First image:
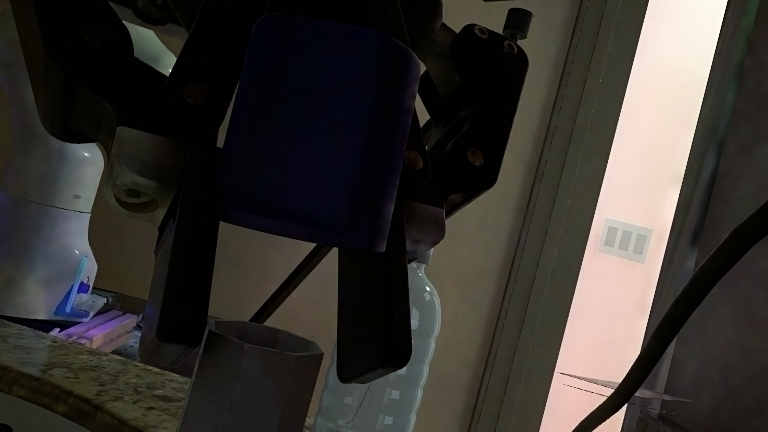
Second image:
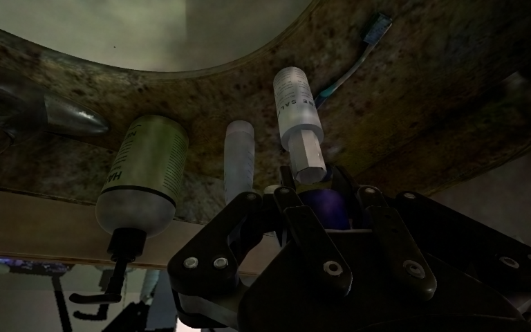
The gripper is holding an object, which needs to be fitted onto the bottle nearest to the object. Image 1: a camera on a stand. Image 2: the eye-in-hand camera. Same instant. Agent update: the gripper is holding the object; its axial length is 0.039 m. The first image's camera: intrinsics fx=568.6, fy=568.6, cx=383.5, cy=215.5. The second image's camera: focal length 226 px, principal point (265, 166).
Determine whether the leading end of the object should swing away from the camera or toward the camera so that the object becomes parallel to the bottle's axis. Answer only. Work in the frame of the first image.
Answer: Toward
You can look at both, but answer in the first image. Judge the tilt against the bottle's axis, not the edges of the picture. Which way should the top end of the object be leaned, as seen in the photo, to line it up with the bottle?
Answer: Right
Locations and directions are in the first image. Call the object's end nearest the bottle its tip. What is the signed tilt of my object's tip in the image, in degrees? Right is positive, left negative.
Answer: 3°
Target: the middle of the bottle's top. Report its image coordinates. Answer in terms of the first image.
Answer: (266, 336)
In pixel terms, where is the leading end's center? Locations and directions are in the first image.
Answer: (297, 233)
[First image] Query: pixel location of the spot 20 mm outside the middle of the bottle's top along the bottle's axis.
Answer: (294, 237)
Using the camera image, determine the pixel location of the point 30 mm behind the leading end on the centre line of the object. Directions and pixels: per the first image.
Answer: (330, 85)
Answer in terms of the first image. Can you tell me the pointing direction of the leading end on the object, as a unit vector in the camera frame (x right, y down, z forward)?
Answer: [-0.22, 0.98, 0.00]
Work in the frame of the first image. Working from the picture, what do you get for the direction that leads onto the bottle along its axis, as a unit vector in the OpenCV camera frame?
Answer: [-0.27, 0.96, -0.06]
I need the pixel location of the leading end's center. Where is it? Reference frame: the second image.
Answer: (316, 201)
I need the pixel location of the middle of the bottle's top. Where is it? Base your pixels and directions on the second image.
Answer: (310, 176)
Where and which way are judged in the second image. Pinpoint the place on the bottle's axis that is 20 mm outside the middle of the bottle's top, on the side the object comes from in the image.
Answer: (315, 200)
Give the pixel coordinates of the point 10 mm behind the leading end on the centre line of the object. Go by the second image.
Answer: (318, 216)
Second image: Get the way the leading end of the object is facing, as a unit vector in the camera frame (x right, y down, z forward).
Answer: [0.01, -0.81, 0.59]
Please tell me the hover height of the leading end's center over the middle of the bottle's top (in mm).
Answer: 21 mm
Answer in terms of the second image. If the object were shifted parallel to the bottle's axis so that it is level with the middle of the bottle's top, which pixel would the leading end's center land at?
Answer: (311, 176)
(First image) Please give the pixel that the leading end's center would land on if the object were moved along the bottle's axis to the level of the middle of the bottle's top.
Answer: (268, 336)
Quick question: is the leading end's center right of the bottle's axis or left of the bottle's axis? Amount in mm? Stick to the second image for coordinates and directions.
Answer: 0 mm
